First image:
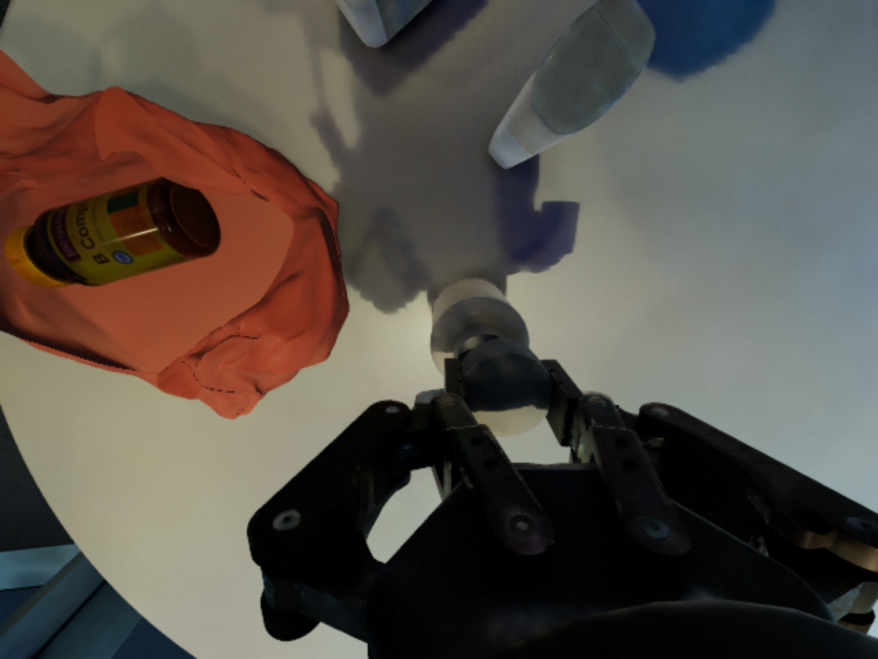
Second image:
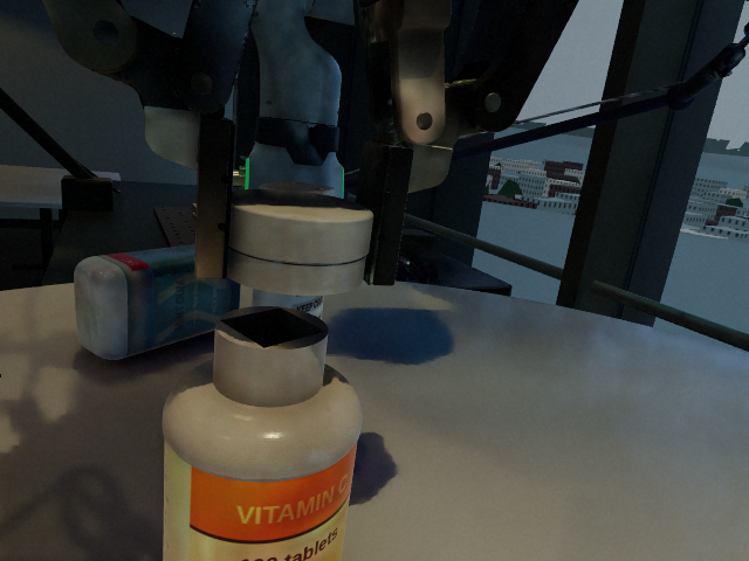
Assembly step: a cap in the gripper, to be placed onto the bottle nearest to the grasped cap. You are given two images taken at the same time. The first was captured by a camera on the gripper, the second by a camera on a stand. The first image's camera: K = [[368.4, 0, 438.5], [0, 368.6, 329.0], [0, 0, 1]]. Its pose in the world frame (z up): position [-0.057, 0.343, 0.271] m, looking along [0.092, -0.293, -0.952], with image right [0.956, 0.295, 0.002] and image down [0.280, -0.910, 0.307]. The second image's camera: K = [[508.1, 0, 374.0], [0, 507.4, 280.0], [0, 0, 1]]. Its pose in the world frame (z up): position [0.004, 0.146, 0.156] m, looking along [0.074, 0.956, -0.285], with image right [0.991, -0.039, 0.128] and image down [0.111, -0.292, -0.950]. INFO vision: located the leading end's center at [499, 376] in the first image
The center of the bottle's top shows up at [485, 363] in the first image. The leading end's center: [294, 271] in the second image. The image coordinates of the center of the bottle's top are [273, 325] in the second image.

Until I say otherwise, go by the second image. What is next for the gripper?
Move the cap 4.5 mm left. Then slide it straight on.
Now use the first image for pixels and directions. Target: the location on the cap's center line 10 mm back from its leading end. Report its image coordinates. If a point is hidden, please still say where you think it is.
[502, 387]
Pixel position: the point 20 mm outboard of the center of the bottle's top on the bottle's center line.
[490, 380]
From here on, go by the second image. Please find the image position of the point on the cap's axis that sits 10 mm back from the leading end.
[297, 235]
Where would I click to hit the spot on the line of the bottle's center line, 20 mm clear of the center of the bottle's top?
[278, 257]
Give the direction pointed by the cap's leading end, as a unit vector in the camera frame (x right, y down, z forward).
[-0.13, 0.94, 0.30]
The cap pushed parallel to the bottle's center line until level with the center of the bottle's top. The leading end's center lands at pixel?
[289, 325]
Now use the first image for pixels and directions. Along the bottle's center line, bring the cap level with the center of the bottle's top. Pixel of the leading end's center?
[494, 363]
